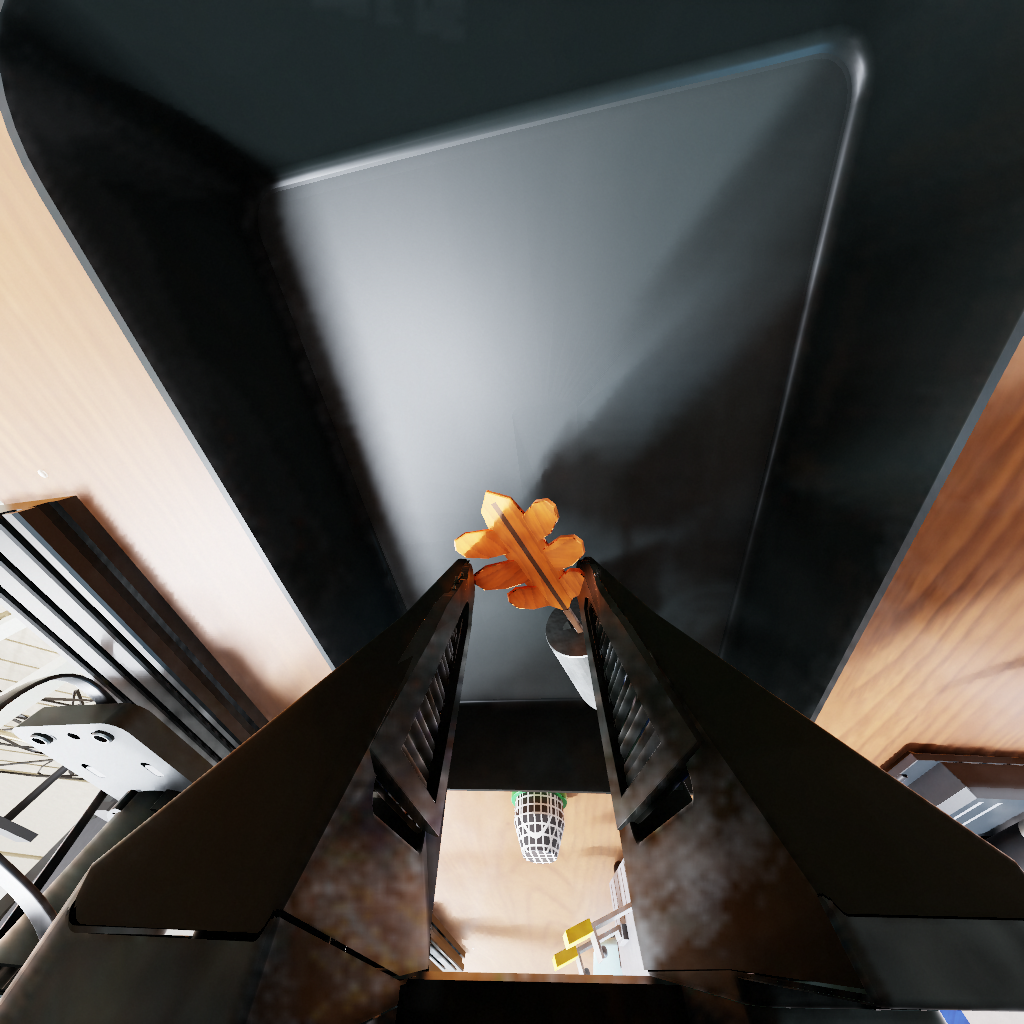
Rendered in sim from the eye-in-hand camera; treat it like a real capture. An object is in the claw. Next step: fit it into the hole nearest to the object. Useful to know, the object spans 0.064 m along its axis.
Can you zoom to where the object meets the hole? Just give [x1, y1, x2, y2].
[490, 510, 680, 700]
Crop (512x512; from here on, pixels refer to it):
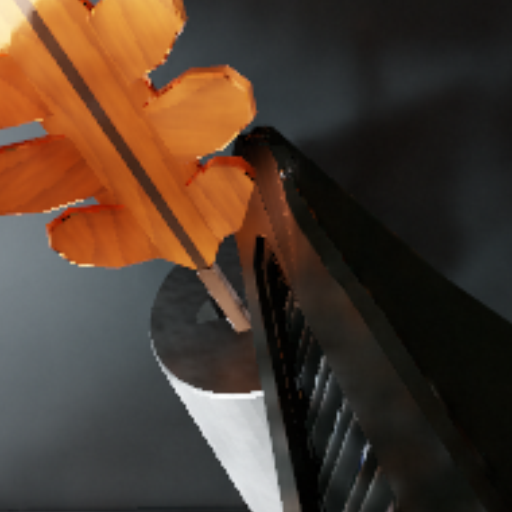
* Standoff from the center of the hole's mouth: 0.8 mm
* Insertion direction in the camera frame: [0.45, 0.81, 0.38]

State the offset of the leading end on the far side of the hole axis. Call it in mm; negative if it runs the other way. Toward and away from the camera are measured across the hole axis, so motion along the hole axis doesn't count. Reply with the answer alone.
-4.6

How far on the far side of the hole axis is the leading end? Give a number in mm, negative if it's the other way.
-4.6
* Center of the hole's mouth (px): (244, 300)
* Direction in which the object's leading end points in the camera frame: [0.50, 0.76, 0.40]
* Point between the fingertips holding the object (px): (106, 169)
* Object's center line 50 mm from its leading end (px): (60, 52)
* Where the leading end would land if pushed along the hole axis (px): (247, 329)
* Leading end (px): (244, 325)
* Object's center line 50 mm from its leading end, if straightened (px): (83, 31)

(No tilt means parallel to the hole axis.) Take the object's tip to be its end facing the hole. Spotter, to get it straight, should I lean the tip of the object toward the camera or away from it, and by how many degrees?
Toward the camera, 1.8°

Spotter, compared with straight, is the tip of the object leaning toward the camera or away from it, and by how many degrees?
Away from the camera, 1.8°
